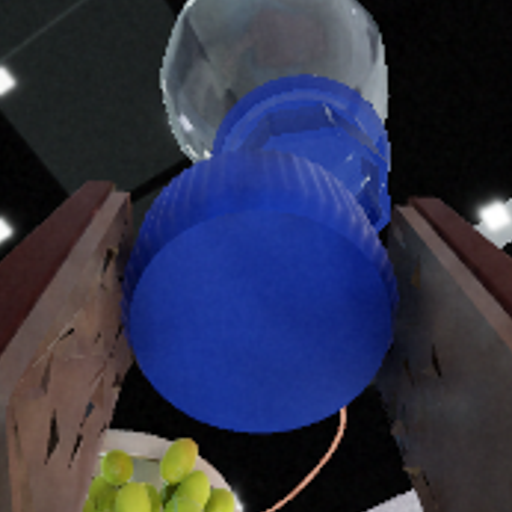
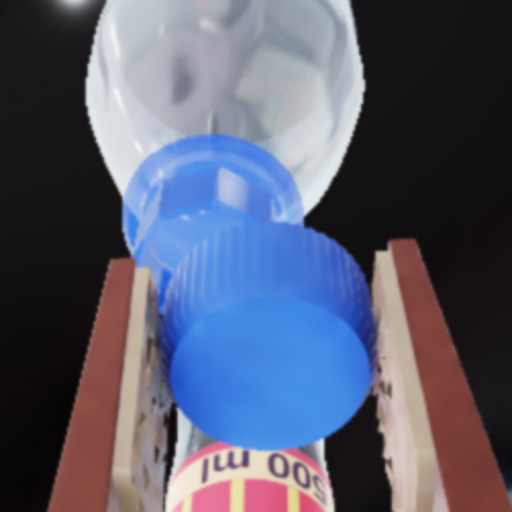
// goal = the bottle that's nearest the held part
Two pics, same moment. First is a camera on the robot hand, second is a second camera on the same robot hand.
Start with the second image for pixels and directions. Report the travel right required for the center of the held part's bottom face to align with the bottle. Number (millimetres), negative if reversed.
-9
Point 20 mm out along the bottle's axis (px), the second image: [202, 338]
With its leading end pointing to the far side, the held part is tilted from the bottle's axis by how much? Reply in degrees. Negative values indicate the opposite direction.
-3
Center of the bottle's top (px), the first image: [311, 203]
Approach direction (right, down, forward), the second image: [0.01, -0.56, 0.83]
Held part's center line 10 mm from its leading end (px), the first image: [256, 300]
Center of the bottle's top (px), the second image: [208, 269]
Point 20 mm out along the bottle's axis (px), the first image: [334, 272]
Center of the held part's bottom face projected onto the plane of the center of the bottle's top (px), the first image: [248, 209]
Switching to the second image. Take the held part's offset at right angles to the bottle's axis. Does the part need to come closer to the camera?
No.
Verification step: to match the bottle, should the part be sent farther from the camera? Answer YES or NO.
YES
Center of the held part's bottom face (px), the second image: [267, 309]
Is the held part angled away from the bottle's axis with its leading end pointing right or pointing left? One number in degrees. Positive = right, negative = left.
-1
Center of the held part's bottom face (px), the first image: [253, 260]
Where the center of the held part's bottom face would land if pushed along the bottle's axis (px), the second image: [267, 257]
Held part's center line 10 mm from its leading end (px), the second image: [268, 351]
